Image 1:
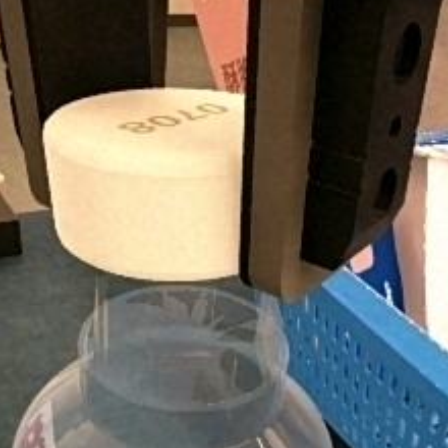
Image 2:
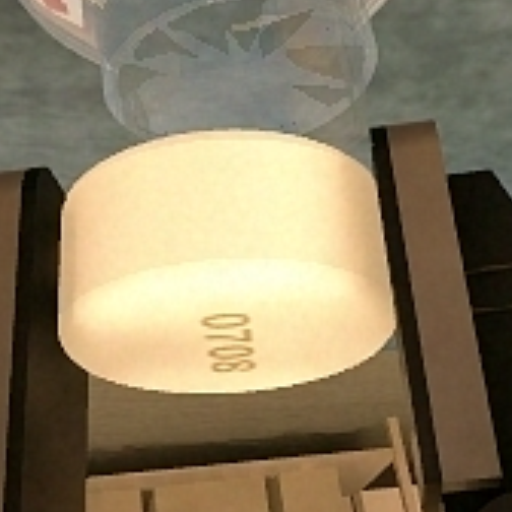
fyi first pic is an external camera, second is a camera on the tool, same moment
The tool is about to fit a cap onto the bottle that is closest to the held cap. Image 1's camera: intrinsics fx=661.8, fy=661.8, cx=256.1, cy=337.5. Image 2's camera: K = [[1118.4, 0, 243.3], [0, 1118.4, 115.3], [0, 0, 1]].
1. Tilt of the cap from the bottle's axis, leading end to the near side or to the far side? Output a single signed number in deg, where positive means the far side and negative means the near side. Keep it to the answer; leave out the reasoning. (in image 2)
-1.3
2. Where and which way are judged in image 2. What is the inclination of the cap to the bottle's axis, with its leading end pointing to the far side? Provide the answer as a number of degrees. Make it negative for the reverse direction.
-1.3
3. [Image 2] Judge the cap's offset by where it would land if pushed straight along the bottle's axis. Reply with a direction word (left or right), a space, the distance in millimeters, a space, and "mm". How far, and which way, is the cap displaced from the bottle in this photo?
left 4.6 mm
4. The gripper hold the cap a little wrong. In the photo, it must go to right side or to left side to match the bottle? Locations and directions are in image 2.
Right side
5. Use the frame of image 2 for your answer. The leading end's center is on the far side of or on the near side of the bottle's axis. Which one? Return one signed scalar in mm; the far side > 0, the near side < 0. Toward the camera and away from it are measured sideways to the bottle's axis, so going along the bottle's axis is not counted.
-1.8
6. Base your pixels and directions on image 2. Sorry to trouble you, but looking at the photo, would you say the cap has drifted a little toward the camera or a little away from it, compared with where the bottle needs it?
toward
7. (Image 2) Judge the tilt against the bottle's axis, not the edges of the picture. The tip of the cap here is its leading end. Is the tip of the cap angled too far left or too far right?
Too far right
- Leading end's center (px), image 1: (179, 227)
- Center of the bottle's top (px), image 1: (189, 300)
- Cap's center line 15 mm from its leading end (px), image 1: (177, 128)
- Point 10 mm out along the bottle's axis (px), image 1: (193, 243)
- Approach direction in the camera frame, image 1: [-0.12, 0.80, 0.58]
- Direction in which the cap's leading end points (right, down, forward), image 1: [-0.04, 0.83, 0.56]
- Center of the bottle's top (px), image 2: (250, 132)
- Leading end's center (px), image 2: (222, 205)
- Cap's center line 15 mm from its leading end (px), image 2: (228, 331)
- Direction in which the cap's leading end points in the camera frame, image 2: [-0.06, -0.85, 0.52]
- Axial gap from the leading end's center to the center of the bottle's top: 10.1 mm
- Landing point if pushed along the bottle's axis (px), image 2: (211, 130)
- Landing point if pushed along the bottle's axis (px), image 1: (176, 284)
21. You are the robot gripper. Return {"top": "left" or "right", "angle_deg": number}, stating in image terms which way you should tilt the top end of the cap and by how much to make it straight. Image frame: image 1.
{"top": "right", "angle_deg": 4.6}
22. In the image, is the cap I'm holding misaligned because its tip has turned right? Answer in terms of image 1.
Yes
